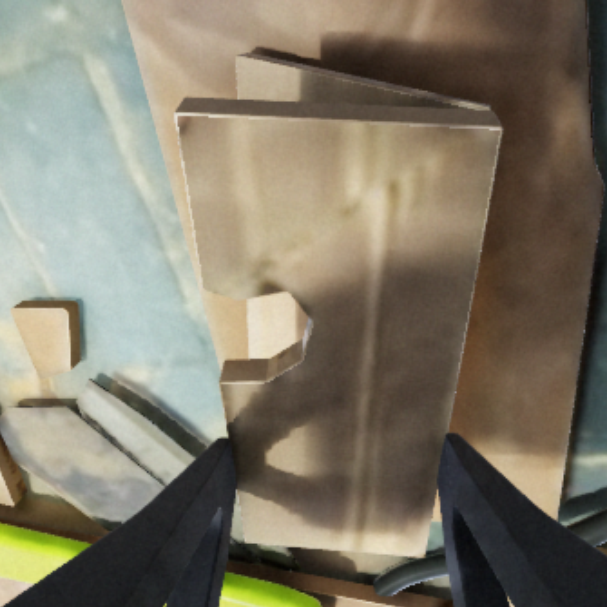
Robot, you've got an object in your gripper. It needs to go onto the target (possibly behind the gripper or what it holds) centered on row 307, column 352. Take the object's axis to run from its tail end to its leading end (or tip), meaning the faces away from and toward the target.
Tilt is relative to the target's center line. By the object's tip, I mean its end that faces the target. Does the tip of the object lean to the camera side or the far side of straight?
It leans to the camera side, by 2°.
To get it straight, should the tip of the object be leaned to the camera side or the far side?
Lean it 2° to the far side.
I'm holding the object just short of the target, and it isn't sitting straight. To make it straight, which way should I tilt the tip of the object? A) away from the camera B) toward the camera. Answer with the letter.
A
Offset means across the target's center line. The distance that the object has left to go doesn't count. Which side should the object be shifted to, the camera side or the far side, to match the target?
The camera side, 5.5 mm.
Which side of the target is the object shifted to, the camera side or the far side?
The far side, 5.5 mm.
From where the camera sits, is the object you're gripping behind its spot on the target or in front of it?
Behind
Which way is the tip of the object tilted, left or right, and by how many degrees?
Left, 11 degrees
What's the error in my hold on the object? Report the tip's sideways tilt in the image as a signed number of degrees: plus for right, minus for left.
-11°
